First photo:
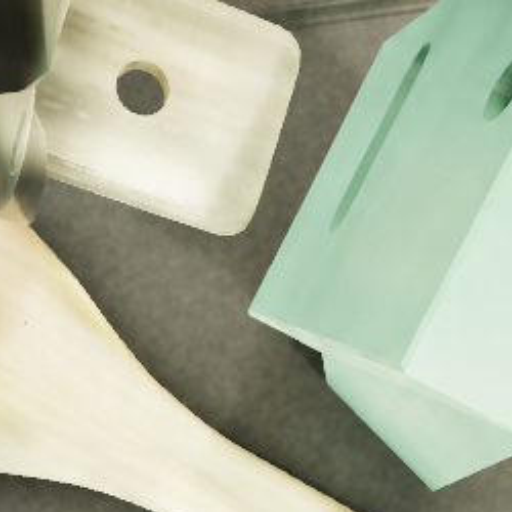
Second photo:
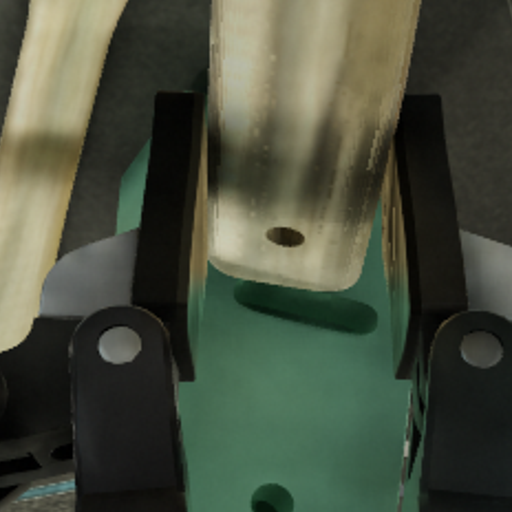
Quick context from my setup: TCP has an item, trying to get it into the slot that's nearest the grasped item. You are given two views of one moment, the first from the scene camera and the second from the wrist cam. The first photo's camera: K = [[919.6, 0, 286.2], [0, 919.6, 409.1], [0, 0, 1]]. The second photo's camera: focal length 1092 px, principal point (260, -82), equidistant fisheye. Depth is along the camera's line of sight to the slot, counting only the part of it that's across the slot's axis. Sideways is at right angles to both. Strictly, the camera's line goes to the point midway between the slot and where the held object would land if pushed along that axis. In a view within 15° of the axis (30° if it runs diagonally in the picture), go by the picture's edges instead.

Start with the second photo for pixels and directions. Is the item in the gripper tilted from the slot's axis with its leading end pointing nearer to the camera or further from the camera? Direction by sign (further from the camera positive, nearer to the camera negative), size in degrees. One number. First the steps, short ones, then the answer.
Leading end at (282, 270)
50 mm back along its center line: (297, 121)
If it were straight, that would be at (362, 107)
The difference has a component of 37.0 px nearer to the camera
At about 5.64 px/mm, that's 37.0 / 5.64 = 6.6 mm
Its rear end leans asin(6.6 / 50) = 8° that way, so its leading end points further from the camera
Final answer: 8
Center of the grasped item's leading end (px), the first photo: (274, 141)
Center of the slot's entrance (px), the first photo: (379, 138)
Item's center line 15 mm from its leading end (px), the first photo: (162, 99)
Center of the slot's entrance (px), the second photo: (306, 306)
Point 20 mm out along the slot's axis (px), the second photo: (334, 257)
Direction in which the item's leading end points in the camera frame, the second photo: [-0.02, 0.68, 0.73]
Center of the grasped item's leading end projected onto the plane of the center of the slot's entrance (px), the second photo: (267, 300)
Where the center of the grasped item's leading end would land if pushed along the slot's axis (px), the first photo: (354, 188)
